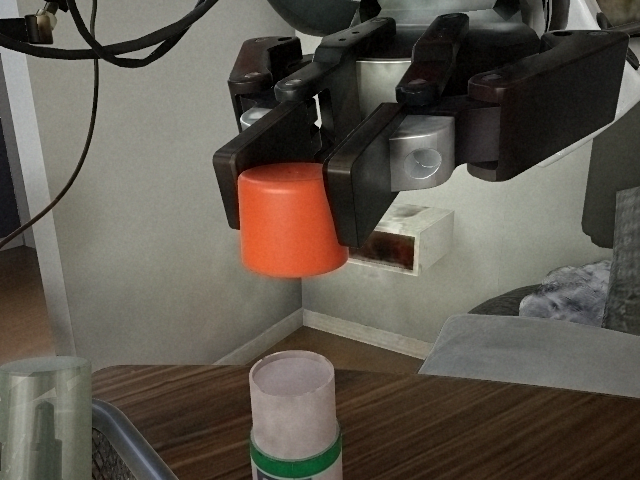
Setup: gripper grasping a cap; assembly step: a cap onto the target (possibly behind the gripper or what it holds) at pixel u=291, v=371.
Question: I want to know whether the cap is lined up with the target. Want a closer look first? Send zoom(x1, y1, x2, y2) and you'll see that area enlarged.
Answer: zoom(90, 130, 430, 470)
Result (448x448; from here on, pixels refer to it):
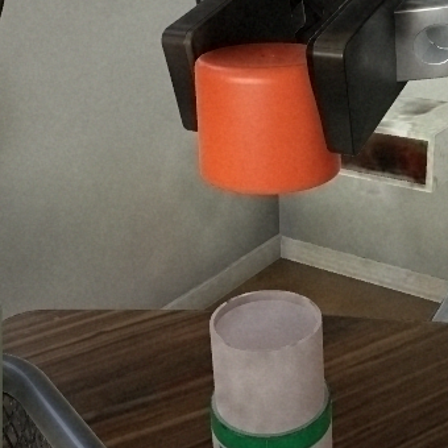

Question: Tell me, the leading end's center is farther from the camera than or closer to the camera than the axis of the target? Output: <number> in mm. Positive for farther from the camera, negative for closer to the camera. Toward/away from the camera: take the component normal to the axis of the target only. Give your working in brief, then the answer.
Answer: Leading end at (270, 168), target at (265, 318)
Gap along the axis ≈ 34.3 mm
Pushed straight on, it lands at (279, 326)
Its miss has a component of 9.2 px closer to the camera
Scale that way ≈ 2.69 px/mm
Offset = 9.2 / 2.69 = 3.4 mm
Final answer: -3.4

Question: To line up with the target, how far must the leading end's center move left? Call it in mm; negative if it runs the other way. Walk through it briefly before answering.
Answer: Leading end at (270, 168), target at (265, 318)
Gap along the axis ≈ 34.3 mm
Pushed straight on, it lands at (279, 326)
Its miss has a component of 12.8 px right
Scale that way ≈ 4.88 px/mm
Offset = 12.8 / 4.88 = 2.6 mm
Final answer: 2.6

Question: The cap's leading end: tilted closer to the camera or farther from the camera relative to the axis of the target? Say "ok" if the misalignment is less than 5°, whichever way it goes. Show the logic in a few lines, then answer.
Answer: Leading end at (270, 168)
20 mm back along its center line: (267, 63)
If it were straight, that would be at (265, 63)
The difference has a component of 0.0 px closer to the camera
At about 1.14 px/mm, that's 0.0 / 1.14 = 0.0 mm
Its back end leans asin(0.0 / 20) = 0° that way
Final answer: ok

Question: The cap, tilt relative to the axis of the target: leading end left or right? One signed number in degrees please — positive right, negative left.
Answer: -1
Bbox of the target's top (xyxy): [209, 290, 321, 351]
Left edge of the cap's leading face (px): (200, 171)
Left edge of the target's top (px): (209, 322)
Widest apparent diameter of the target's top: 112 px
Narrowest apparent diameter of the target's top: 61 px
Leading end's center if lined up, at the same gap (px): (256, 163)
